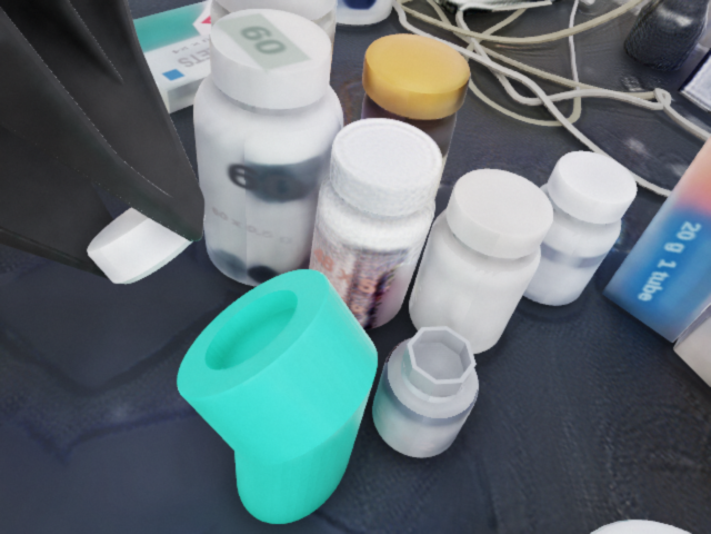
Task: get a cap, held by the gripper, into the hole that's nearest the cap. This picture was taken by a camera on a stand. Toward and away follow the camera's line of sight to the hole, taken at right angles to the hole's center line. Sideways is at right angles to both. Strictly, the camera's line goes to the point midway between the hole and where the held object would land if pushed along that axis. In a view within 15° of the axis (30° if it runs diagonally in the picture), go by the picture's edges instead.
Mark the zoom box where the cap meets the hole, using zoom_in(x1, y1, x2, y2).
zoom_in(80, 170, 350, 440)
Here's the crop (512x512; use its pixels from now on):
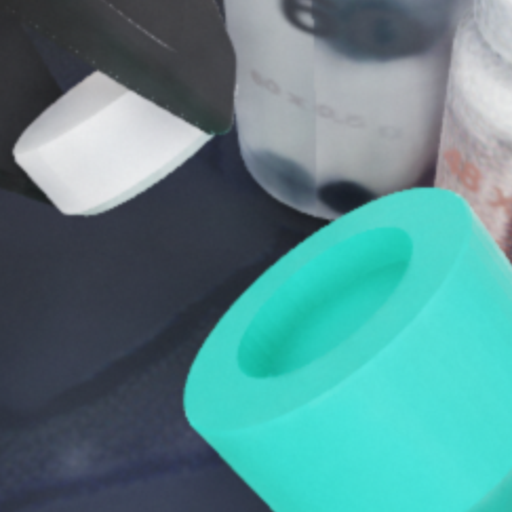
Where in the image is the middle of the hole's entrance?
[324, 298]
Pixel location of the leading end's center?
[157, 153]
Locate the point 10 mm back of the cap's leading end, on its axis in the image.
[106, 92]
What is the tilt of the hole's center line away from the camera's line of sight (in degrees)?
67°
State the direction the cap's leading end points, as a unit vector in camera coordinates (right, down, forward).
[0.50, 0.76, 0.42]
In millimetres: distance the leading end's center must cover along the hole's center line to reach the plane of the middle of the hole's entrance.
29.9 mm
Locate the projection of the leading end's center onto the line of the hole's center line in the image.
[188, 134]
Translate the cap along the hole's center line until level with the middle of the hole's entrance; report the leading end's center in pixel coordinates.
[294, 315]
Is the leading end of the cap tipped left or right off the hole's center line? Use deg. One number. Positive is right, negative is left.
-1
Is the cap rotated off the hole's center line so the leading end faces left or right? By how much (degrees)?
left, 1°
